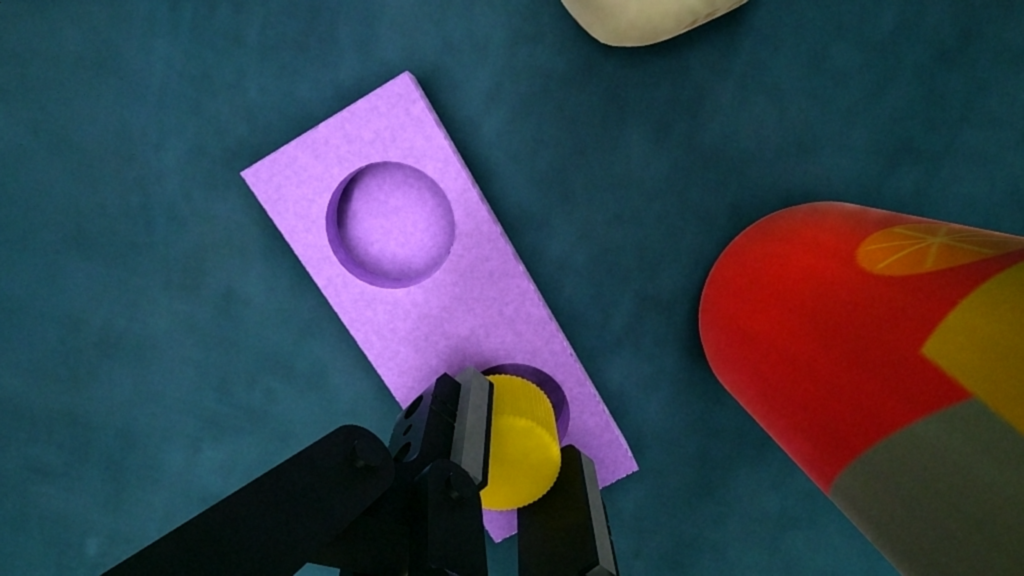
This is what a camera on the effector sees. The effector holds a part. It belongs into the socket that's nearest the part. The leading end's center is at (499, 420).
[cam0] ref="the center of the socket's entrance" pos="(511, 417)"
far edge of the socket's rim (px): (515, 469)
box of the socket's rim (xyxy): [453, 363, 570, 469]
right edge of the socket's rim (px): (570, 412)
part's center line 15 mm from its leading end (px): (501, 457)
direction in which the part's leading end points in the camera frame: [-0.04, -0.40, 0.91]
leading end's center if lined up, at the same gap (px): (512, 423)
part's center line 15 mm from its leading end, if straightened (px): (501, 449)
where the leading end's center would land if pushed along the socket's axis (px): (499, 414)
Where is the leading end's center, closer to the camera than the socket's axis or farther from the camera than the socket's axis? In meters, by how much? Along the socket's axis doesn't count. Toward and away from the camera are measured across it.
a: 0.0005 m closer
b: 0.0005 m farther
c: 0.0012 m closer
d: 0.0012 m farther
c
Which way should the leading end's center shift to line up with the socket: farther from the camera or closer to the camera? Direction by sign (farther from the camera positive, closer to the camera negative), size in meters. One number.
0.0012
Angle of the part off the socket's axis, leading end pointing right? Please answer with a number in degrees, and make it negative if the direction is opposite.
0.6
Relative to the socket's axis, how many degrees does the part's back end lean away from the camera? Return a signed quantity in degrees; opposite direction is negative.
8.7
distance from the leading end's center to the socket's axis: 0.0036 m
